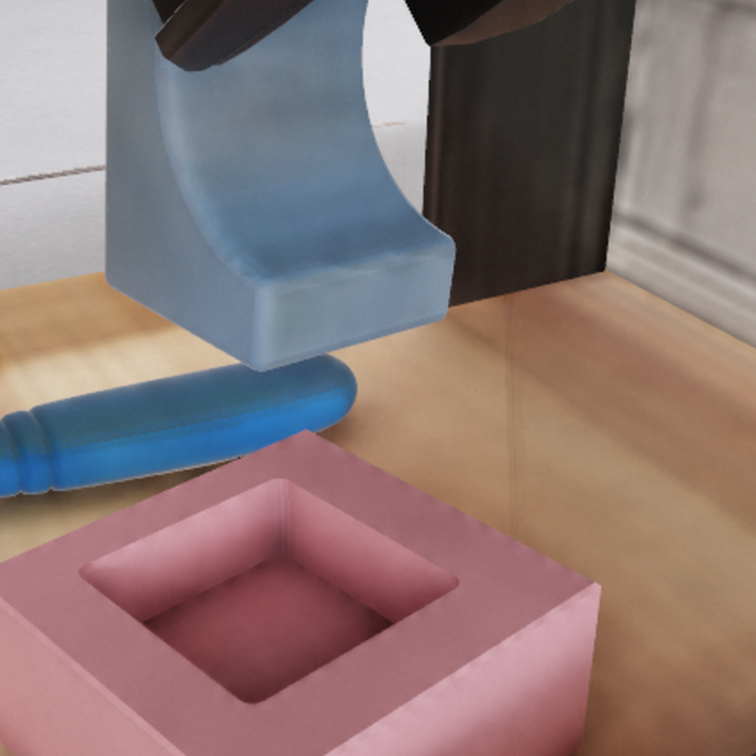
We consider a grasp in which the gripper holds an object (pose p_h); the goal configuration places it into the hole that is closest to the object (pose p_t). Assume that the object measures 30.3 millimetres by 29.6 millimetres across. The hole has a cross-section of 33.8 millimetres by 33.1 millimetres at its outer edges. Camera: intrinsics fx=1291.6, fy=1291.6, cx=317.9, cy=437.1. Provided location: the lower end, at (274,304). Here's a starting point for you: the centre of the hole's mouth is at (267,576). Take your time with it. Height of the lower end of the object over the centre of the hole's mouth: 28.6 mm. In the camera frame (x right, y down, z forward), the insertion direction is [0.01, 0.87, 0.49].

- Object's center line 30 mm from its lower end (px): (293,47)
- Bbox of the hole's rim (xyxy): [72, 475, 466, 708]
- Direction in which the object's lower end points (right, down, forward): [-0.08, 0.88, 0.46]
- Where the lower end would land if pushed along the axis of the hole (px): (279,508)
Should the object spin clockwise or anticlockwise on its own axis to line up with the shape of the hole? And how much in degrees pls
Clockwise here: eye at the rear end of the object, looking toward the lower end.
Anticlockwise, 1°
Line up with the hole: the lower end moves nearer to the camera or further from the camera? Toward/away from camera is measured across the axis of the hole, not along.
Nearer
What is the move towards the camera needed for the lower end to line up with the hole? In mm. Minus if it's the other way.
15
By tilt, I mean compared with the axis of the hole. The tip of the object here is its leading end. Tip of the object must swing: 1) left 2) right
2
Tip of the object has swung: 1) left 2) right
1
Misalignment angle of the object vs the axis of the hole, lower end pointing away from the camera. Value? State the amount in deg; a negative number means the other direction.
-1
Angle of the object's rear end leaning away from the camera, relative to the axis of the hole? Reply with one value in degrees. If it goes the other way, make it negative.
1
